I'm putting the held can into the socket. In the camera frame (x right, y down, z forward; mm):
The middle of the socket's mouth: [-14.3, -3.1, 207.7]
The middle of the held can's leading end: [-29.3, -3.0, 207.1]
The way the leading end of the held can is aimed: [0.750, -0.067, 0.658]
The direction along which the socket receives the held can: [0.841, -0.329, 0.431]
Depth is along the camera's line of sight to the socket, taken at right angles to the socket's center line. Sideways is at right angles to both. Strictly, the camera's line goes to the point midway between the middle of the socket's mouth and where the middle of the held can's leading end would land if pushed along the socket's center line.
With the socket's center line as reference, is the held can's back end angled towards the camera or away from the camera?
towards
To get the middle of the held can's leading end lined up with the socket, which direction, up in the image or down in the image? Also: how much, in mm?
down, 5.0 mm
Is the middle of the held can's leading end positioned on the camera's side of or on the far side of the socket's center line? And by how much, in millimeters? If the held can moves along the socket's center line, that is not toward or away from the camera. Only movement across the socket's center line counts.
far side, 5.8 mm
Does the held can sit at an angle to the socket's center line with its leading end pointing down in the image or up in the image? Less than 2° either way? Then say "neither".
down
